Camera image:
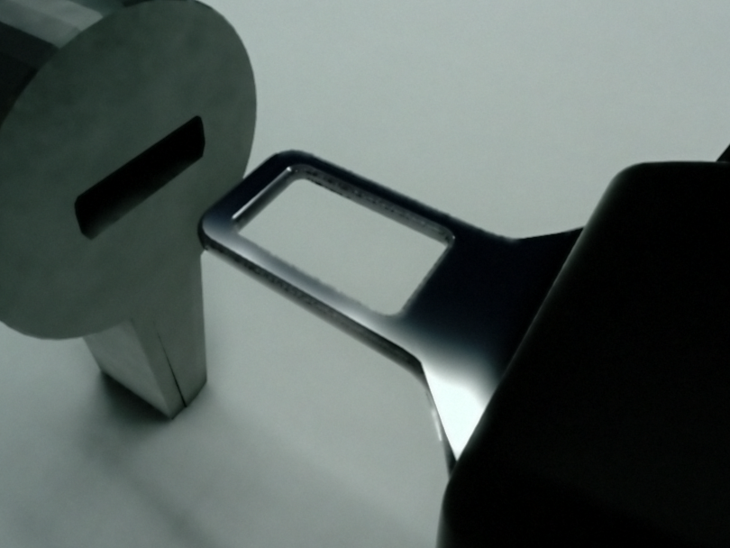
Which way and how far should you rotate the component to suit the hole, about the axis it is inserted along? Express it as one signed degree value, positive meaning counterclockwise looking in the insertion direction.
-5°

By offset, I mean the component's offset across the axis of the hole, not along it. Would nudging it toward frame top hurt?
Yes

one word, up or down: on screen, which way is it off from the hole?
up

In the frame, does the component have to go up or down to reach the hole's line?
It has to go down in the frame.

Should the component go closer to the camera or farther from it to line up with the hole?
Farther

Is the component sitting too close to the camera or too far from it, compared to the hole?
Too close

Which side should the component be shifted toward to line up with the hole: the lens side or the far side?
the far side

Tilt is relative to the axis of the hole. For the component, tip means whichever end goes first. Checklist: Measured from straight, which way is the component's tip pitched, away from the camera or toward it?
The tip is pitched 4° away from the camera.

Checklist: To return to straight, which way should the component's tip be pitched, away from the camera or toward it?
The tip should be pitched 4° toward the camera.
